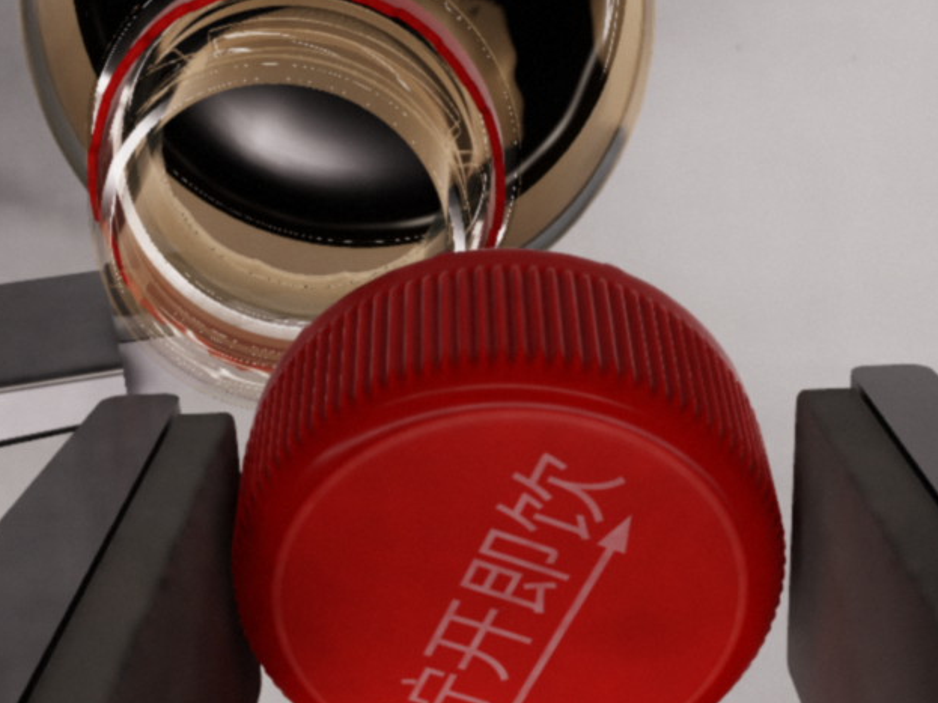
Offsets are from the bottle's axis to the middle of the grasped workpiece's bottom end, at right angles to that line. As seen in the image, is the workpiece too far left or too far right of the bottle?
Too far right

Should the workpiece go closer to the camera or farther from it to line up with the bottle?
Closer

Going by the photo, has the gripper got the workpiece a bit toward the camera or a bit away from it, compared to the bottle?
A bit away from the camera, 6 mm.

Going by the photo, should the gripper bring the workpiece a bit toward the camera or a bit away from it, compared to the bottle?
A bit toward the camera, 6 mm.

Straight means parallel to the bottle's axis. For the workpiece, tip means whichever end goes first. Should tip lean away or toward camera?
away
